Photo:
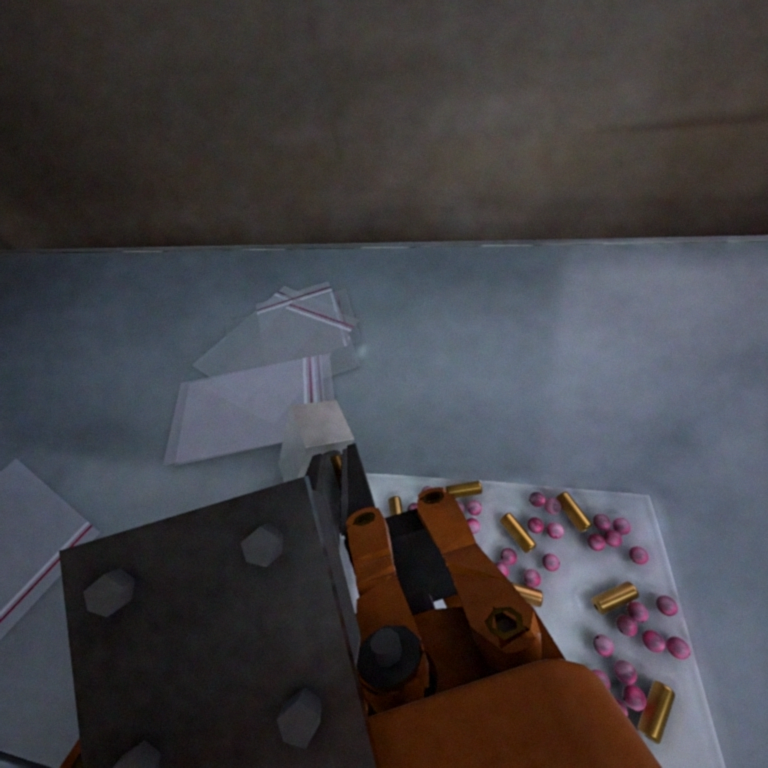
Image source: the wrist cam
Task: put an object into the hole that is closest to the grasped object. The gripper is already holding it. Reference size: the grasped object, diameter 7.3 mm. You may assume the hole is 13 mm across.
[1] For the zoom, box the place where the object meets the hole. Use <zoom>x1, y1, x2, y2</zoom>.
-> <zoom>300, 410, 400, 510</zoom>
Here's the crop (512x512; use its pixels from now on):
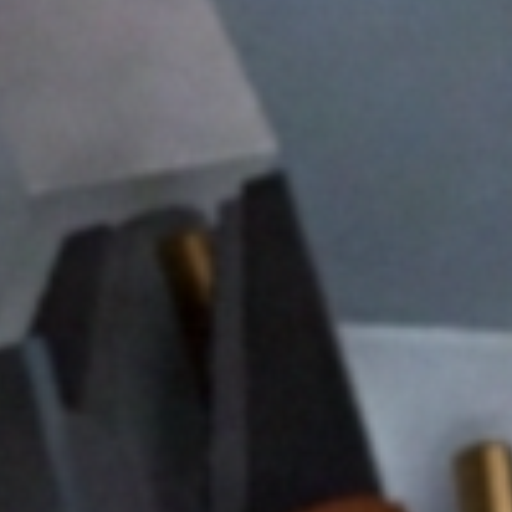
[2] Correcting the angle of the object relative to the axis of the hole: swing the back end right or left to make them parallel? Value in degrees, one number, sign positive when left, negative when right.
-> 0
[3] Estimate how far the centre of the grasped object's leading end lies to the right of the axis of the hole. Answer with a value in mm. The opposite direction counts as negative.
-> +2
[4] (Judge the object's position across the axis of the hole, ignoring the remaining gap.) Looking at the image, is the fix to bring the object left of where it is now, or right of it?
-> The fix is to bring it left.
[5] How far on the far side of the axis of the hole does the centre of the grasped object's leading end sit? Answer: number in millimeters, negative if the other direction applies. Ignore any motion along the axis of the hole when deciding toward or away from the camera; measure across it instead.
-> -8
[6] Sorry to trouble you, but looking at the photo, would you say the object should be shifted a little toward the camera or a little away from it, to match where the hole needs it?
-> away
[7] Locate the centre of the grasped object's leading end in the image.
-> (175, 249)
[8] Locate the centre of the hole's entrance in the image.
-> (149, 246)
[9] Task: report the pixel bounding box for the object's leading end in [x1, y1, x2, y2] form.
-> [138, 225, 211, 271]
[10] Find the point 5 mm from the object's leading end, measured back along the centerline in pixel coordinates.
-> (193, 293)
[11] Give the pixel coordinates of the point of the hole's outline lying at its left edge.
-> (87, 273)
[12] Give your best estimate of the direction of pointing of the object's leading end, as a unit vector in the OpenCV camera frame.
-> [-0.40, -0.71, 0.58]
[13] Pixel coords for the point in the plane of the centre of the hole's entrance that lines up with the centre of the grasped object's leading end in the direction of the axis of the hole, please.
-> (155, 198)
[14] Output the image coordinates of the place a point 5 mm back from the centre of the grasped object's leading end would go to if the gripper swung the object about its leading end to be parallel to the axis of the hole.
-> (193, 292)
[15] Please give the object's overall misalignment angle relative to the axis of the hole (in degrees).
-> 1
